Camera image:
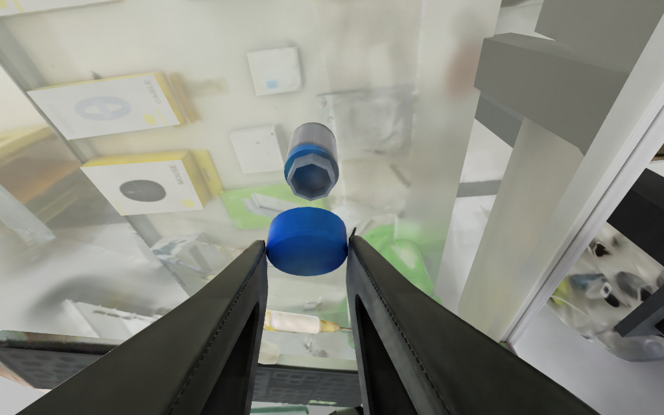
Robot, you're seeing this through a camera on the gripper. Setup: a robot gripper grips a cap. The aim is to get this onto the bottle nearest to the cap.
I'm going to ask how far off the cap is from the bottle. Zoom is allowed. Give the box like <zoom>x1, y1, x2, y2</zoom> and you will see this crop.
<zoom>210, 120, 390, 300</zoom>
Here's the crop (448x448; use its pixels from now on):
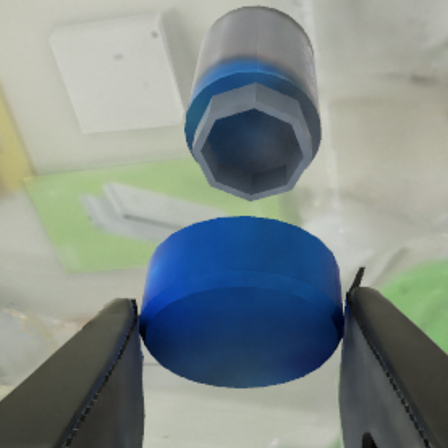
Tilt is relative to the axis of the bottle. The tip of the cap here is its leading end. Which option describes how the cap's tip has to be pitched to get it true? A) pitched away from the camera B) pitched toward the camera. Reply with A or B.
A
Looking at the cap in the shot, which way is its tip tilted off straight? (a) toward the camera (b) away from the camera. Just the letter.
a
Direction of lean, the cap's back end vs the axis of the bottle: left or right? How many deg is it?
Right, 1 degree
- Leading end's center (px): [244, 280]
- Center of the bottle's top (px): [252, 154]
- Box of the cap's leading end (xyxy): [146, 215, 339, 331]
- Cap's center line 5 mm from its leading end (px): [243, 310]
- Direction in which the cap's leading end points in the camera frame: [-0.04, -0.74, 0.67]
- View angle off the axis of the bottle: 33 degrees
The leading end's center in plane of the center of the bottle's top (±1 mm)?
No
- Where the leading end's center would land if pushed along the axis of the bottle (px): [251, 152]
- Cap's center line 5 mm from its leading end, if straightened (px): [242, 307]
